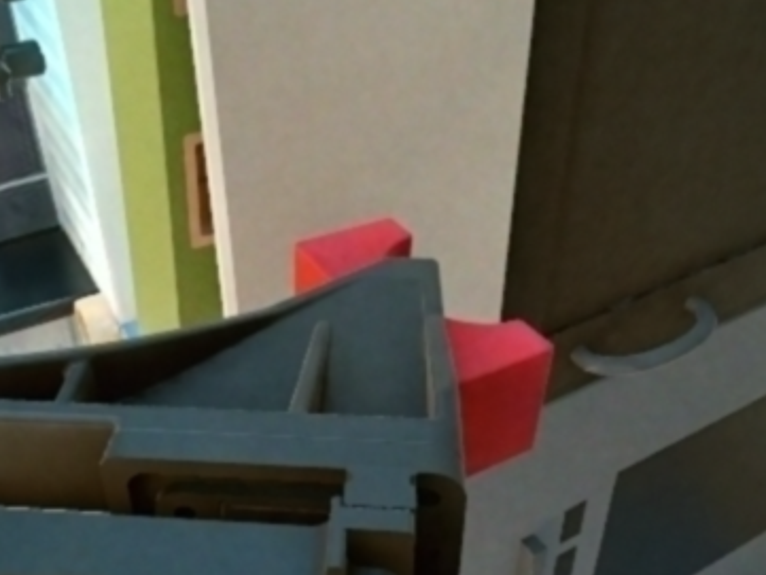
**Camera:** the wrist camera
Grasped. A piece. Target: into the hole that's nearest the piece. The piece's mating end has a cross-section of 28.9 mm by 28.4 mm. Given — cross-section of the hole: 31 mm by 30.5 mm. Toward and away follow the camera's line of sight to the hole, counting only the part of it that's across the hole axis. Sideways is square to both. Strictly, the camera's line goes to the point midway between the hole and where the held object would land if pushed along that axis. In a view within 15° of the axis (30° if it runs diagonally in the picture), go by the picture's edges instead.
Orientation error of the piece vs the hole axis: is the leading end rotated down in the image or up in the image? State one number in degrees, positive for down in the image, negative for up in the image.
0

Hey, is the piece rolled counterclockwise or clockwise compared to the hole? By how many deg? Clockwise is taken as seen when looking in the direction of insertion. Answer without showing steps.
1° clockwise

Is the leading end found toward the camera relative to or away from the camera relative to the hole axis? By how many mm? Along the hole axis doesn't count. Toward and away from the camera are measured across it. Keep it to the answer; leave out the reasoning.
4 mm away

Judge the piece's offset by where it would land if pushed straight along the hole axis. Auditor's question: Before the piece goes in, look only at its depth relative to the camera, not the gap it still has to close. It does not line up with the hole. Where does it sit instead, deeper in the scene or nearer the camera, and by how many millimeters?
Deeper in the scene, 4 mm

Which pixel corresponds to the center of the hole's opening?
[245, 181]

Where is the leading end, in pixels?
[340, 276]

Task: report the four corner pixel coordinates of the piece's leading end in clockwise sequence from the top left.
[292, 241], [390, 215], [383, 307], [291, 336]

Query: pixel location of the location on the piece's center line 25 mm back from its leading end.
[394, 329]

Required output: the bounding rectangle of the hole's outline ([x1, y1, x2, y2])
[194, 124, 290, 237]

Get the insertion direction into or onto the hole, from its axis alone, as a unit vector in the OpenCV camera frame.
[-0.47, -0.47, 0.75]

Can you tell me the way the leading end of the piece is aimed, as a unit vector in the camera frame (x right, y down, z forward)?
[-0.47, -0.46, 0.75]

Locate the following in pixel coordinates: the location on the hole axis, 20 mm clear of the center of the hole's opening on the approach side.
[274, 210]

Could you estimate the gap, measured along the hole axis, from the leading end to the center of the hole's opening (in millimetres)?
54

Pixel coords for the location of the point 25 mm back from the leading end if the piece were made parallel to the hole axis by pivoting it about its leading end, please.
[394, 329]

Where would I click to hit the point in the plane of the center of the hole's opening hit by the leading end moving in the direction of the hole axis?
[252, 188]
